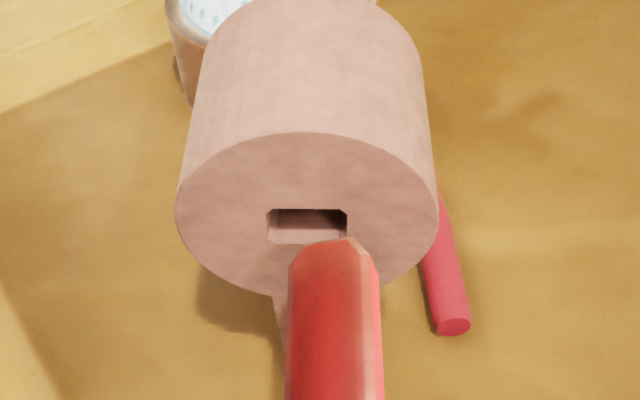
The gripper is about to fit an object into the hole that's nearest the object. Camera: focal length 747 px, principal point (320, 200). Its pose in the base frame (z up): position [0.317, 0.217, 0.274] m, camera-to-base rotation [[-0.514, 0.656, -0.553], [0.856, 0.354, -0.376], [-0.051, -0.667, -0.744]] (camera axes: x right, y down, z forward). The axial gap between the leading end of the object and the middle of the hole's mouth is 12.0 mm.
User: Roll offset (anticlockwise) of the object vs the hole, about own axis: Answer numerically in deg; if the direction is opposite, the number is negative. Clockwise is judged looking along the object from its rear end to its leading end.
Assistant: 15.3
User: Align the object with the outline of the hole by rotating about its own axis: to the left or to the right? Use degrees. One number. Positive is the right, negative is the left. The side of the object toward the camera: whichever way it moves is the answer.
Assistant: 15.3
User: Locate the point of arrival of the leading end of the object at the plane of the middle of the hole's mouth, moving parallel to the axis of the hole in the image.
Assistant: (333, 214)
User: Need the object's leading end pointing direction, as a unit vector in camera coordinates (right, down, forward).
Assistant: [0.01, -0.81, 0.59]
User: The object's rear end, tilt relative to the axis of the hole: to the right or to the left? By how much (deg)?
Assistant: 0.4 deg right
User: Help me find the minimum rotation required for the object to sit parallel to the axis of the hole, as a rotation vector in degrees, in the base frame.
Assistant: [3, -5, 0]
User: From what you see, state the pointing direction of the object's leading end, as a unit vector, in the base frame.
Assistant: [-0.86, -0.50, 0.10]
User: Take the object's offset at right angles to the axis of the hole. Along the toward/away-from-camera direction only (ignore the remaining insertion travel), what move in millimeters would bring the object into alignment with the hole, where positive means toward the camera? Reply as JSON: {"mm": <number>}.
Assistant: {"mm": -5.4}
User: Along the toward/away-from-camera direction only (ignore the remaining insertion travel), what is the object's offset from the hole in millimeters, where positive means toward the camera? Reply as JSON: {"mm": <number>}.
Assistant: {"mm": 5.4}
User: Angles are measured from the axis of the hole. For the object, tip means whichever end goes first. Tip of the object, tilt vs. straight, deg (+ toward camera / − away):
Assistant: 5.6°
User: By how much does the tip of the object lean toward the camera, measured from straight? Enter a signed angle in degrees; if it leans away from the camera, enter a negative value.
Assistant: 5.6°
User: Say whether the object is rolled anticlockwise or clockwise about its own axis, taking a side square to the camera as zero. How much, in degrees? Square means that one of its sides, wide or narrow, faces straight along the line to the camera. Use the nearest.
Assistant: 14.8 deg anticlockwise
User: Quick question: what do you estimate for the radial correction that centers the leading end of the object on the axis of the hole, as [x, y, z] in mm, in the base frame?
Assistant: [3.8, -6.5, -4.9]
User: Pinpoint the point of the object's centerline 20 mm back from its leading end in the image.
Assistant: (333, 320)
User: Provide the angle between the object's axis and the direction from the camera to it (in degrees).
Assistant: 57.6
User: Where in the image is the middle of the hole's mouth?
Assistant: (306, 226)
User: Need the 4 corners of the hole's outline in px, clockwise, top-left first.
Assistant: (265, 208), (347, 209), (346, 244), (268, 243)
